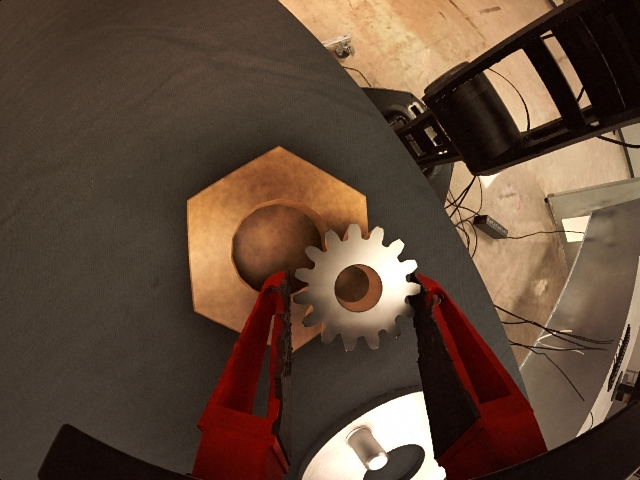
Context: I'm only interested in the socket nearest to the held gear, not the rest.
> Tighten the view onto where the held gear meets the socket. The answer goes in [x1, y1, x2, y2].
[140, 80, 520, 460]
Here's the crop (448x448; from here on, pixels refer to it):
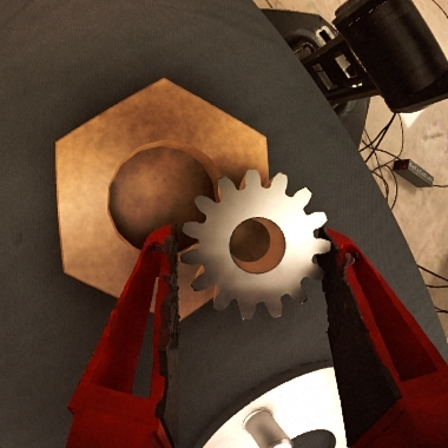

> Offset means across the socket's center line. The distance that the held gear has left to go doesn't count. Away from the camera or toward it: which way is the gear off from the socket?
away

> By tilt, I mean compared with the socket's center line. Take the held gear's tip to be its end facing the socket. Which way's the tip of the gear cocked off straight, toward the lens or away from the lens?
Away
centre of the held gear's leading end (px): (249, 240)
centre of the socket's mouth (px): (169, 201)
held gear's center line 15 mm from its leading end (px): (253, 243)
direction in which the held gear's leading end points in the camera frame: [0.02, 0.11, 0.99]
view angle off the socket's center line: 9 degrees
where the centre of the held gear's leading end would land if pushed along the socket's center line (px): (240, 238)
